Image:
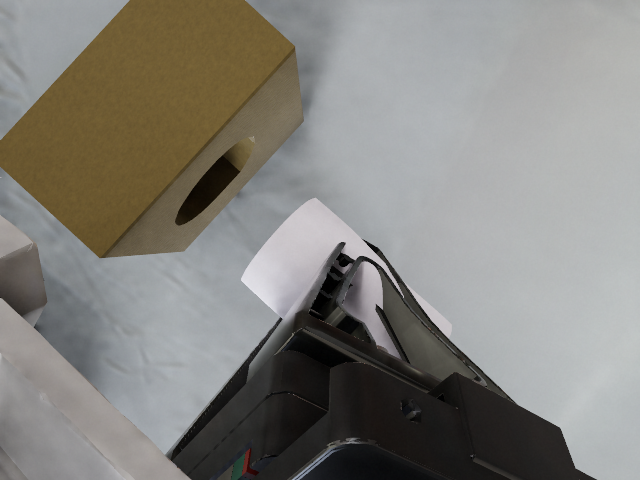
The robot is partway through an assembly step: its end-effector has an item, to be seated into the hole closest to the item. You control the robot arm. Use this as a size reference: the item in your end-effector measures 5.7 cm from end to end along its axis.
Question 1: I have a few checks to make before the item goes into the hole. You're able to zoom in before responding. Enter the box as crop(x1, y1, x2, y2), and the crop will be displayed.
crop(60, 60, 390, 390)
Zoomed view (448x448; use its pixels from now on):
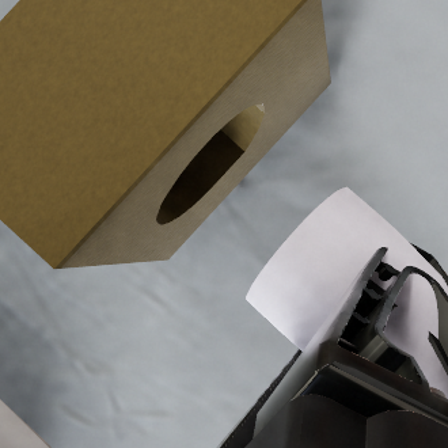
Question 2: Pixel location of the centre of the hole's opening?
[211, 165]
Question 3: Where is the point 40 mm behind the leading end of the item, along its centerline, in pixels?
[425, 361]
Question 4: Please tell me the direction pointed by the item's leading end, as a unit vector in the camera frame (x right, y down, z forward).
[-0.74, -0.67, 0.08]
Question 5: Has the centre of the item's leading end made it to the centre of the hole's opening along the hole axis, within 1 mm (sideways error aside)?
no
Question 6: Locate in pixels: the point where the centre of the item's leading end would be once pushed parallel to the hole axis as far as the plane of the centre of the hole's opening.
[209, 163]
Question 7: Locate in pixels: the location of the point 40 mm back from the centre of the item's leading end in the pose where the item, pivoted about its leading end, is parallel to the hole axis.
[424, 360]
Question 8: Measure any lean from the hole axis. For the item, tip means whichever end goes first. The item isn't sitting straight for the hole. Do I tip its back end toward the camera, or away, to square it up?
Away
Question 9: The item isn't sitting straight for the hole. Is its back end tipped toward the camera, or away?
Toward
